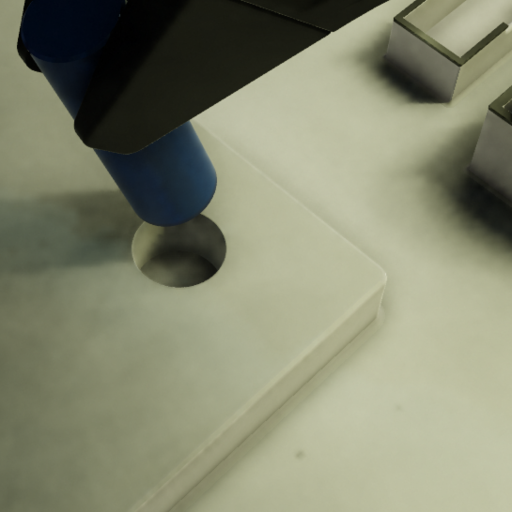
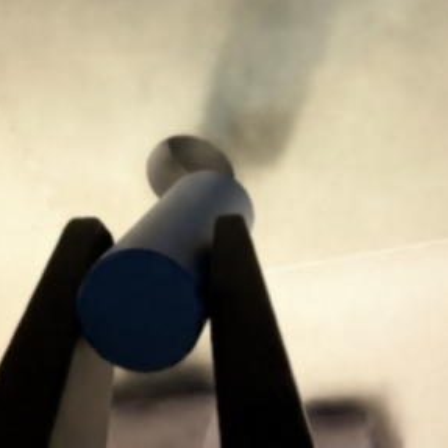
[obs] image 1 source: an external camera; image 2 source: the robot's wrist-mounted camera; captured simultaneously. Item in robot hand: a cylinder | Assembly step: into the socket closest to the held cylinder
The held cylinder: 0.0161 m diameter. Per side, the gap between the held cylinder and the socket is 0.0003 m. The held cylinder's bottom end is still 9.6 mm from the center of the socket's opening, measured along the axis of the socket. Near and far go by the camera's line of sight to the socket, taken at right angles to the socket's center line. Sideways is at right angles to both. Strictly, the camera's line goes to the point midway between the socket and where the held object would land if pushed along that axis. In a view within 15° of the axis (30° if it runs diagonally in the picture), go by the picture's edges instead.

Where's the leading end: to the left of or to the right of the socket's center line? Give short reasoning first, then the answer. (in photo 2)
Leading end at [209, 214], socket at [190, 176]
Gap along the axis ≈ 9.6 mm
Pushed straight in, it lands at [221, 187]
Its miss has a component of 33.3 px to the right
Scale that way ≈ 5.4 px/mm
Offset = 33.3 / 5.4 = 6.2 mm
So: Right
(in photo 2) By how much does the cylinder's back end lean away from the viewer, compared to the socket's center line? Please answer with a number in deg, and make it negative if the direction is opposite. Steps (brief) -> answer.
If it were straight, the cylinder would be seen about 35° from end-on
It's seen about 18° from end-on
Its back end leans 35 - 18 = 17° toward the viewer, so its leading end points away from the viewer
So: -17
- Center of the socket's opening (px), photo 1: [179, 247]
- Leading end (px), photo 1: [173, 188]
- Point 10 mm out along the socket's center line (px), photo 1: [179, 215]
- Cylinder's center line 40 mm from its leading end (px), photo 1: [93, 53]
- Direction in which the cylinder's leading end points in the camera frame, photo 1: [0.24, 0.48, 0.84]
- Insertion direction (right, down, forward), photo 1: [-0.06, 0.57, 0.82]
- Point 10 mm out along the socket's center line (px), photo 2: [175, 203]
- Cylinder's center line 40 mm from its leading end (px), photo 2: [156, 288]
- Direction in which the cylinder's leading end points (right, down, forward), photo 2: [0.14, -0.17, 0.97]
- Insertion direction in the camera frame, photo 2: [0.21, -0.46, 0.86]
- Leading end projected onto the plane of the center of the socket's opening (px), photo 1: [173, 219]
